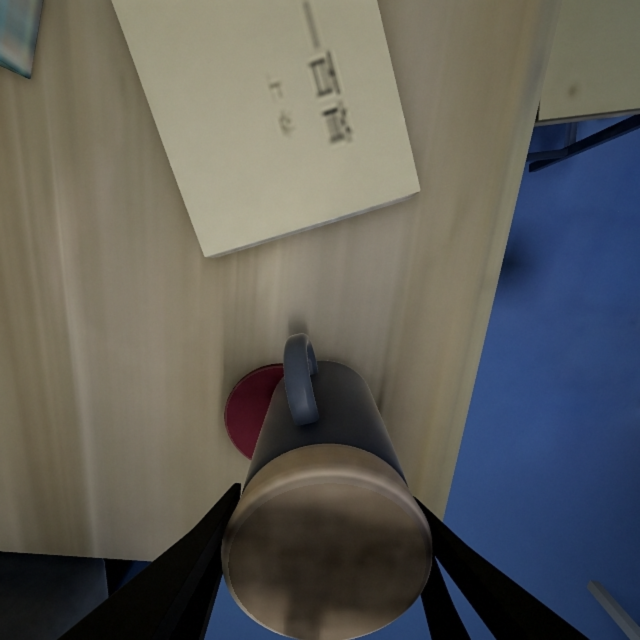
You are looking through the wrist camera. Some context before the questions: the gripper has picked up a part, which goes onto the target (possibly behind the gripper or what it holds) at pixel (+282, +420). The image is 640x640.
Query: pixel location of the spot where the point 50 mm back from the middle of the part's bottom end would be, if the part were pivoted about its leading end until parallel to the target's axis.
(324, 455)
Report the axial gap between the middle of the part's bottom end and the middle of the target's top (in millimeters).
1.8 mm
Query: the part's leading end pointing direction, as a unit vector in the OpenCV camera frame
[-0.02, -0.21, 0.98]
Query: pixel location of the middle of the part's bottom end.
(322, 408)
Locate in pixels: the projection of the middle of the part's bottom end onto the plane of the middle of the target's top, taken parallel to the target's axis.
(322, 407)
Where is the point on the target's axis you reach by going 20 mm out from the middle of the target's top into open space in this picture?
(279, 437)
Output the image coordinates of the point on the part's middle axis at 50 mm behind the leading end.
(324, 455)
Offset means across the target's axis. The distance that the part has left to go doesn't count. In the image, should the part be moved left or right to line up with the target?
Left
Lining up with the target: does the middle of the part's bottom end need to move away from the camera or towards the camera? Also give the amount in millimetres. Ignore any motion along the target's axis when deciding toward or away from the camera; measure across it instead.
away, 14.3 mm
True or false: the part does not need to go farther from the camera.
False
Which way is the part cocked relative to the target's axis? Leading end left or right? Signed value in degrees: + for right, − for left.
-0.1
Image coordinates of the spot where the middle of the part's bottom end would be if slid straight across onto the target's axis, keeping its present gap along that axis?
(282, 421)
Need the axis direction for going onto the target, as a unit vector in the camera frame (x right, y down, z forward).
[-0.01, -0.21, 0.98]
